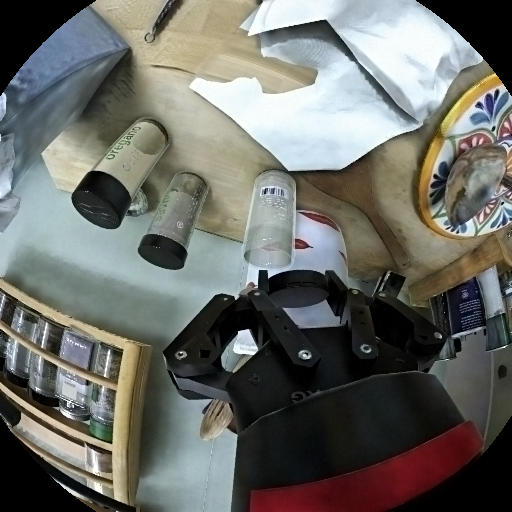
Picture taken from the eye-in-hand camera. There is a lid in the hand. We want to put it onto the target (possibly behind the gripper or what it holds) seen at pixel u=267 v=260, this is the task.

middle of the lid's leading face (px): (296, 283)
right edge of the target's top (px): (294, 262)
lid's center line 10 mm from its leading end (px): (297, 295)
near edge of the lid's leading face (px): (299, 269)
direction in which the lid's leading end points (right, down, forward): [0.01, -0.85, 0.52]

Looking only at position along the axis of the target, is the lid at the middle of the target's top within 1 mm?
no
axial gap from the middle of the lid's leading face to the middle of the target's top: 19.6 mm
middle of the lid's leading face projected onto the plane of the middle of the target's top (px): (297, 262)
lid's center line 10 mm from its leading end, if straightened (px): (295, 295)

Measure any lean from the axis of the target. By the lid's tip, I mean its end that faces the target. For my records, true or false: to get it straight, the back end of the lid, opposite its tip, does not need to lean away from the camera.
False

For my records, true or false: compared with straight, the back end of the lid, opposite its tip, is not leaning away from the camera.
True

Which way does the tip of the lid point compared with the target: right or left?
Left

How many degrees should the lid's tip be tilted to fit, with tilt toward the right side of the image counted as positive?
6.7°
